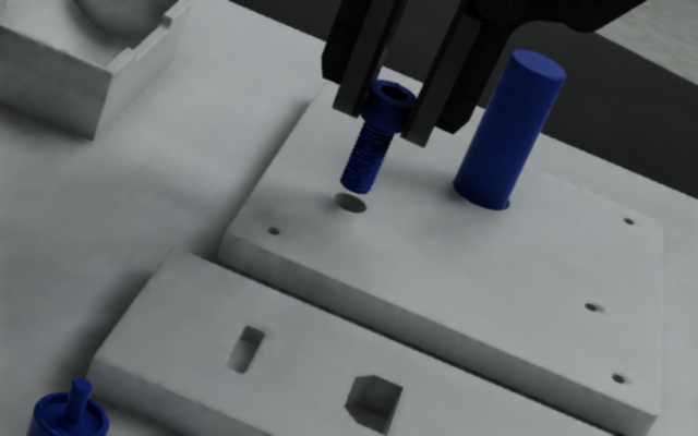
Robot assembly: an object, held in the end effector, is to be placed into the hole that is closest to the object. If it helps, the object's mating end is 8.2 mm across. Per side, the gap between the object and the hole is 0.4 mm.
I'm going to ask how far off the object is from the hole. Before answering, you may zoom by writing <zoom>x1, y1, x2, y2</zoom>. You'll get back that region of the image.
<zoom>290, 60, 450, 220</zoom>
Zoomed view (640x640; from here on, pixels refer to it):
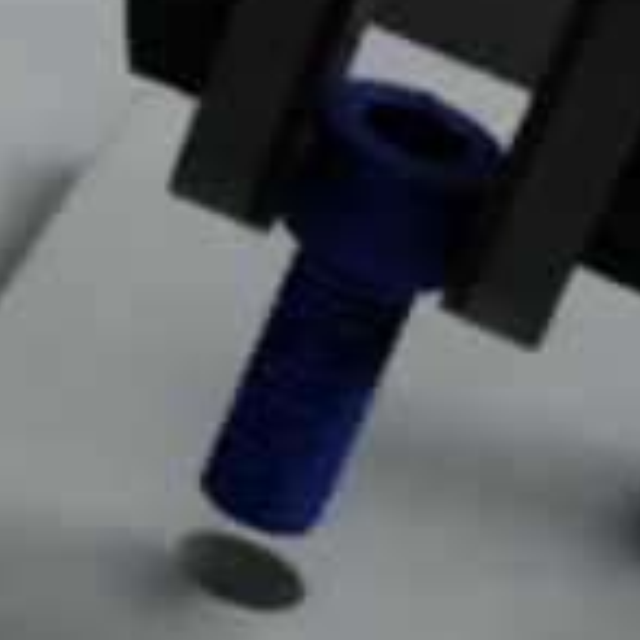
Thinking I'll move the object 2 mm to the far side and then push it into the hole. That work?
Yes. It's already straight, so go ahead.
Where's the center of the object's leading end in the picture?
(258, 503)
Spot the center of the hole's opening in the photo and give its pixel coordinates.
(238, 569)
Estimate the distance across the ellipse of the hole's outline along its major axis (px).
139 px
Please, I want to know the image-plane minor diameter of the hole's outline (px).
63 px
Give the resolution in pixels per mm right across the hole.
15.4
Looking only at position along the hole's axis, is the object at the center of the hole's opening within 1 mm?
No
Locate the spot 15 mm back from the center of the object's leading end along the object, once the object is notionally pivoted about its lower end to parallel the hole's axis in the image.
(338, 305)
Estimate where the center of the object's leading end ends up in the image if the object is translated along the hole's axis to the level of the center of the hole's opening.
(228, 577)
